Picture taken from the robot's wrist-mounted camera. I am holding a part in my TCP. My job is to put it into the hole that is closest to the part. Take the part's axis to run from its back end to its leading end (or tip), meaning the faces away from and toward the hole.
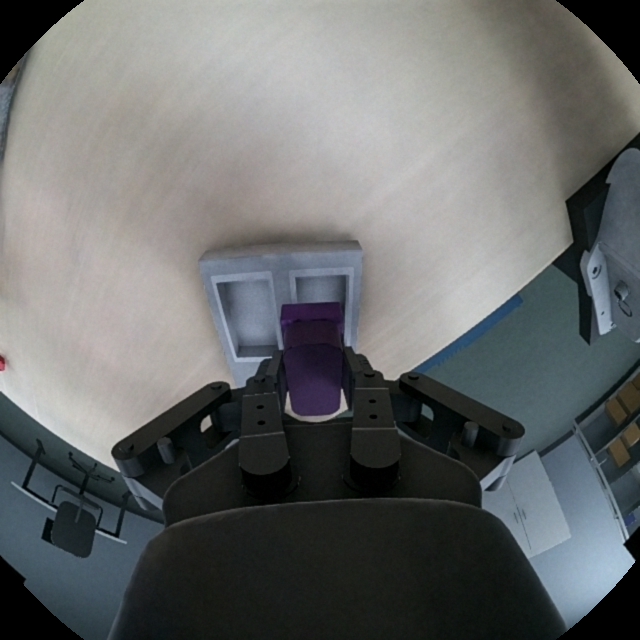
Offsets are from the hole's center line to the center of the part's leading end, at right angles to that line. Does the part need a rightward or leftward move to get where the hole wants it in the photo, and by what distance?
Rightward, 7.6 mm

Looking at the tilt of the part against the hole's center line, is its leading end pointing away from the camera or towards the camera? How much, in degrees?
towards, 1.2 degrees

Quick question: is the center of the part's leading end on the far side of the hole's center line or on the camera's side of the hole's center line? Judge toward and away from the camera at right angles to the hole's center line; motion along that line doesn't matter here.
far side

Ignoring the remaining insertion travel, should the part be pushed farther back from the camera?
No.

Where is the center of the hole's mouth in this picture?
(322, 319)

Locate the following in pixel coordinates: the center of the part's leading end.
(312, 345)

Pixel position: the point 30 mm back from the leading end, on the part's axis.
(314, 383)

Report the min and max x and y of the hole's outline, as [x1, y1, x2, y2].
[293, 274, 349, 355]

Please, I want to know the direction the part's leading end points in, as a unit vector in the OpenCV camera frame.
[-0.06, -0.61, 0.79]

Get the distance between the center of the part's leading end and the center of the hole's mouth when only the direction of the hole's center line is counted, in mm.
22.5 mm

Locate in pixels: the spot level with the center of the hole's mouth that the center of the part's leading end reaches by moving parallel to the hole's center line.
(311, 322)

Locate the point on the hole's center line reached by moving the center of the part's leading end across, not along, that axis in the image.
(324, 341)
